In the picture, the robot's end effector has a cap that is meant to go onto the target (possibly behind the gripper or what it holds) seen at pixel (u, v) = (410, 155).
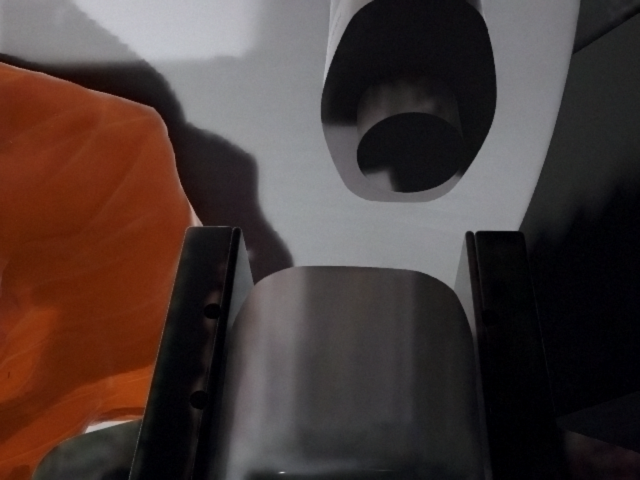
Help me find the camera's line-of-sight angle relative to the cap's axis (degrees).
63

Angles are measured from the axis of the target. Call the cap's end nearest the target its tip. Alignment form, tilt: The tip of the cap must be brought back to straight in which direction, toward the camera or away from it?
The tip must be brought back 4° away from the camera.

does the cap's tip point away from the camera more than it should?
no

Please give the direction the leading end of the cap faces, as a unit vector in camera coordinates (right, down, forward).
[0.04, -0.79, 0.61]

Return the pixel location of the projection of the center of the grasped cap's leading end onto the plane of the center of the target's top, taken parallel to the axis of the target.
[353, 156]

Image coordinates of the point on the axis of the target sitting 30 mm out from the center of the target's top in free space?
[419, 297]

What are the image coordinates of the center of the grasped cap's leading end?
[349, 368]

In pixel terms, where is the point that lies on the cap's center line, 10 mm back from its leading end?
[347, 444]

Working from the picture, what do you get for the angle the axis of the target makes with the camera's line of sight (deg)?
41
